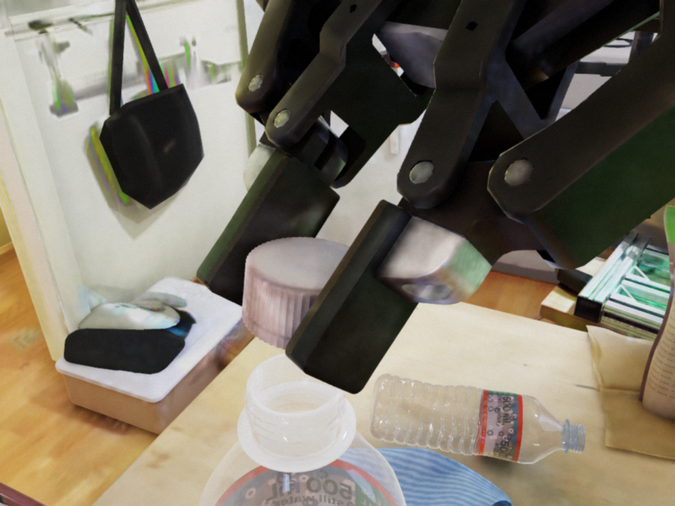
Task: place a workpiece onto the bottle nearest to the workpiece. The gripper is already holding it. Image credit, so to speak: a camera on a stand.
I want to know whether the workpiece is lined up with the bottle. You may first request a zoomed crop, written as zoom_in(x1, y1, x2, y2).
zoom_in(180, 150, 470, 440)
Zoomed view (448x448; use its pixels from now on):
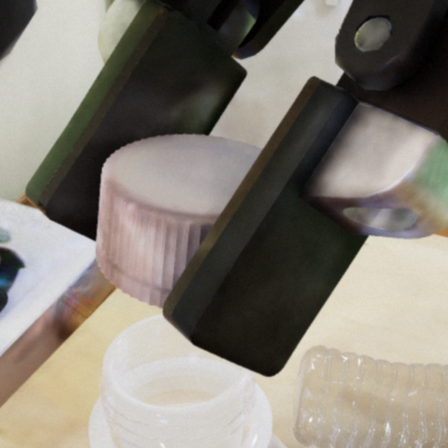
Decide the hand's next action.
Tilt the workpiece's top 7° left and 4° towards the camera, pivoting on its lower end. Shift the workpiece 3.8 mm left and 1.1 mm away from the camera. Then guide it straight on.
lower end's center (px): [194, 257]
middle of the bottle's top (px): [177, 359]
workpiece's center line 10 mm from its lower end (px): [199, 200]
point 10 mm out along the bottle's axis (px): [173, 312]
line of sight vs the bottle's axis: 48°
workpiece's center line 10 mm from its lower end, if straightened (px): [191, 203]
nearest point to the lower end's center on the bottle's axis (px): [169, 255]
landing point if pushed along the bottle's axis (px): [200, 362]
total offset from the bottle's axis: 4.0 mm
